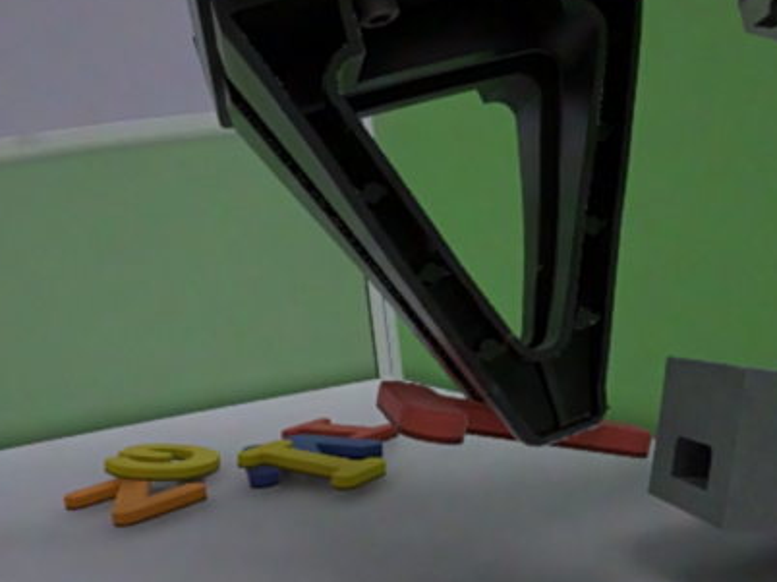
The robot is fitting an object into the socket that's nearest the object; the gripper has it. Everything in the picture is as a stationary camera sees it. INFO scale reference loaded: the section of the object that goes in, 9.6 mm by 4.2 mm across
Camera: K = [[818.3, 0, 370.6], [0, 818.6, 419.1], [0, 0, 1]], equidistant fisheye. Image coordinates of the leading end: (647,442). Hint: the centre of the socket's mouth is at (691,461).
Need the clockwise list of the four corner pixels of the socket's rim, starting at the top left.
(677,434), (713,446), (706,491), (670,475)
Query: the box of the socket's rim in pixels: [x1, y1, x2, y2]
[670, 434, 713, 491]
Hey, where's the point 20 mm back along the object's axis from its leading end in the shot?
(535,425)
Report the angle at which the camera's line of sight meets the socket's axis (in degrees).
58.9°
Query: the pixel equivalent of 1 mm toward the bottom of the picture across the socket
5.8
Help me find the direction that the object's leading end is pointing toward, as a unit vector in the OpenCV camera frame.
[0.98, 0.14, 0.14]
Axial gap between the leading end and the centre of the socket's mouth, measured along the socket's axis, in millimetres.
10.4 mm
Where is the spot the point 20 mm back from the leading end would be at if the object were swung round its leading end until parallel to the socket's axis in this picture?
(535,432)
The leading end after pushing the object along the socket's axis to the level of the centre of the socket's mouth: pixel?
(700,446)
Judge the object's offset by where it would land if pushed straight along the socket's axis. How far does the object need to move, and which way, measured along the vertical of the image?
2.7 mm toward the bottom
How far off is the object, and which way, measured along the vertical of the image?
2.7 mm toward the top
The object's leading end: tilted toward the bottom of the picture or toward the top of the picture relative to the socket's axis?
down
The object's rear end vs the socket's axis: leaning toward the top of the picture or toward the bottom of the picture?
up
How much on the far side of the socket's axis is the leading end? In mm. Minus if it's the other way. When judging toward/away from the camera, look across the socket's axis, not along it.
-2.6
